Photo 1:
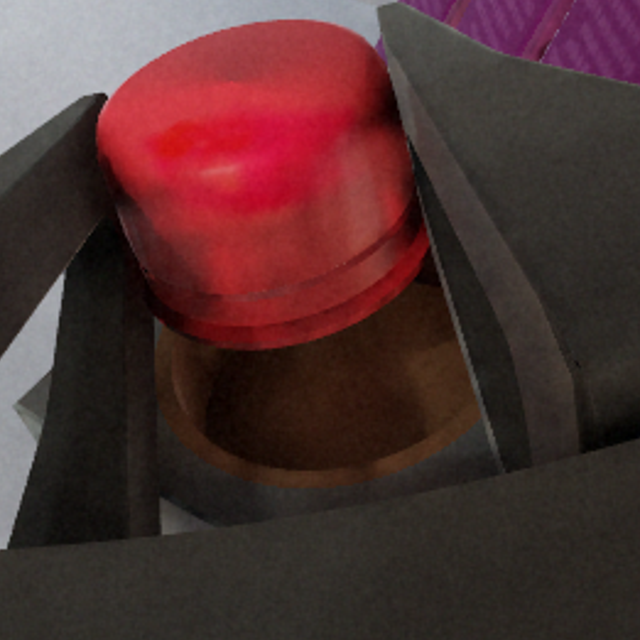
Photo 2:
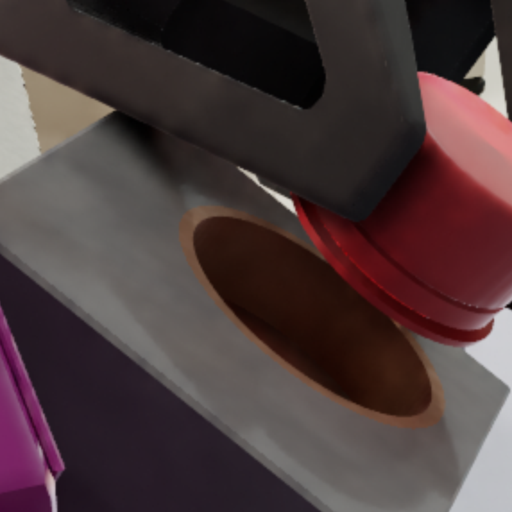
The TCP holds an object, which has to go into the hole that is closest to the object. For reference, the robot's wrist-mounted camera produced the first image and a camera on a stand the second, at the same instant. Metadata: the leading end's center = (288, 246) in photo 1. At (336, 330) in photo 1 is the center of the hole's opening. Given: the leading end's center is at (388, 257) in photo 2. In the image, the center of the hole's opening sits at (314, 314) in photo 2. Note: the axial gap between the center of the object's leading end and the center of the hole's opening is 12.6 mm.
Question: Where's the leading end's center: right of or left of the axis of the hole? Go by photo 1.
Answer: Left
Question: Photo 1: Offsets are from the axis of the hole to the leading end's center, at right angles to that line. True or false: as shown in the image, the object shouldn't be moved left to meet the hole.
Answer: True
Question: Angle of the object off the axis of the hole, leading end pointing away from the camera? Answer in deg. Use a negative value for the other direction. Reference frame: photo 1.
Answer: -5
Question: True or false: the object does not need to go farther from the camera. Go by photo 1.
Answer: True
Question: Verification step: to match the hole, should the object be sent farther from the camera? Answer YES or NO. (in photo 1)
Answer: NO
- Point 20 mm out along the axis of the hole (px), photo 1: (291, 202)
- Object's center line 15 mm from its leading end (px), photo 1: (249, 132)
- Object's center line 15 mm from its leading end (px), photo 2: (461, 176)
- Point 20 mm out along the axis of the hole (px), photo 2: (405, 200)
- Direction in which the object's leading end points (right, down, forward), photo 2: [-0.62, 0.66, 0.42]
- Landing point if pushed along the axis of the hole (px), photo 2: (331, 327)
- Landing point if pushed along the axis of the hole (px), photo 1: (316, 323)
